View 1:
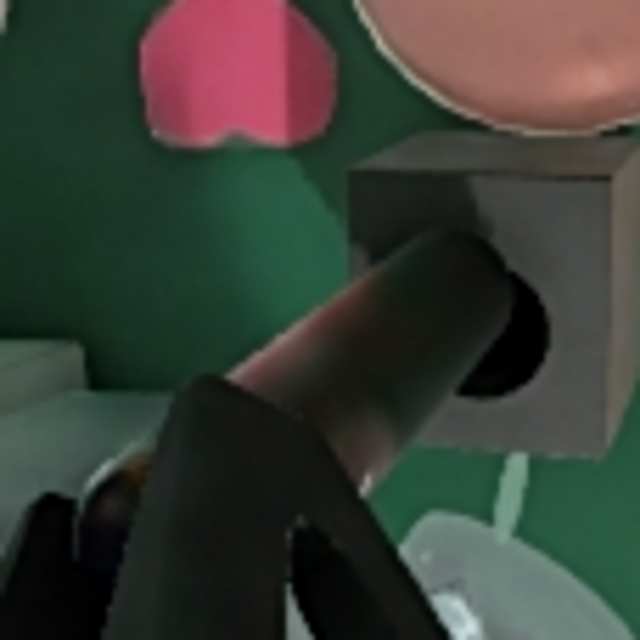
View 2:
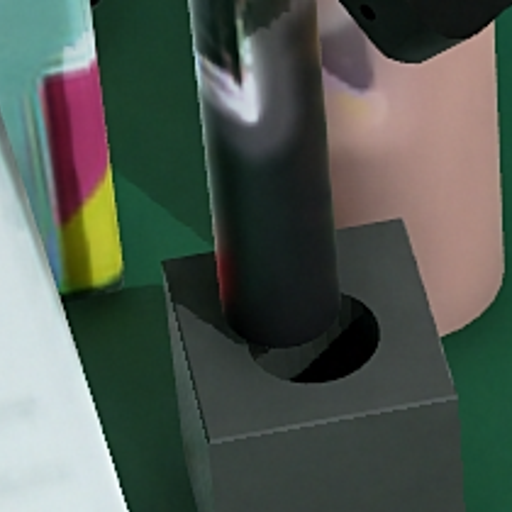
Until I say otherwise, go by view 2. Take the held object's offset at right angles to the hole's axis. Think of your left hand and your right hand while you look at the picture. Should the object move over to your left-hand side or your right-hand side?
It should move over to the right-hand side.

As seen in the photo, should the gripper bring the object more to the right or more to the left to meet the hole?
It should bring it more to the right.

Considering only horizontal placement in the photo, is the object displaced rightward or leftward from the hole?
It's displaced leftward.

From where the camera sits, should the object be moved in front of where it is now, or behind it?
in front

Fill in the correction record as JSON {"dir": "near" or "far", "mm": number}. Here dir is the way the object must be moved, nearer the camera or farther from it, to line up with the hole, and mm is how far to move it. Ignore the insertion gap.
{"dir": "near", "mm": 5.6}
